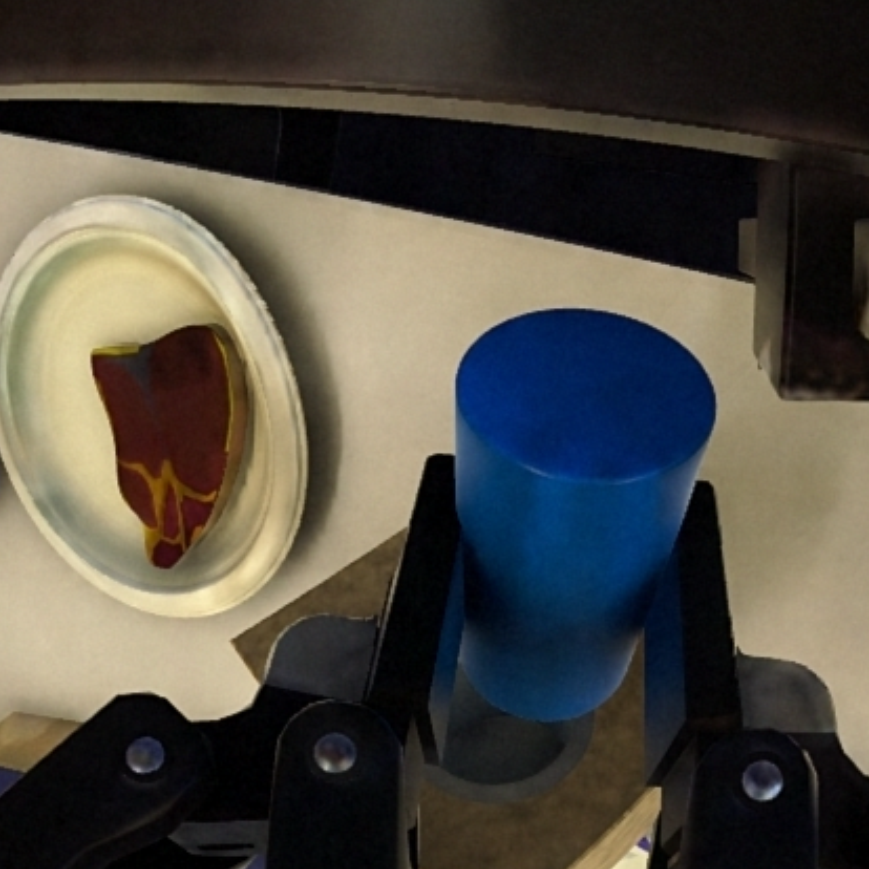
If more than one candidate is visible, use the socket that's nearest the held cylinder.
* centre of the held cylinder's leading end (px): [544, 646]
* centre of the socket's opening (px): [494, 712]
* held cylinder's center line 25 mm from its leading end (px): [557, 564]
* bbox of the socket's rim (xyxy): [414, 646, 574, 784]
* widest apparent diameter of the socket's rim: 160 px
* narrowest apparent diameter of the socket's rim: 137 px
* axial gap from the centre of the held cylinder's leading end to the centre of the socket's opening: 24.5 mm
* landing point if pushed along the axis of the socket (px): [548, 705]

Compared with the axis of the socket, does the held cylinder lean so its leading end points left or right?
left

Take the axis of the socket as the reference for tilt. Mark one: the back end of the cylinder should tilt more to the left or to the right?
left

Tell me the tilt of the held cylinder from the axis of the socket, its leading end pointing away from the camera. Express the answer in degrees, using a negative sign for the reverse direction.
3

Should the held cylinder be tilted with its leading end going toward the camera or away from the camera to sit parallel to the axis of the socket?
toward
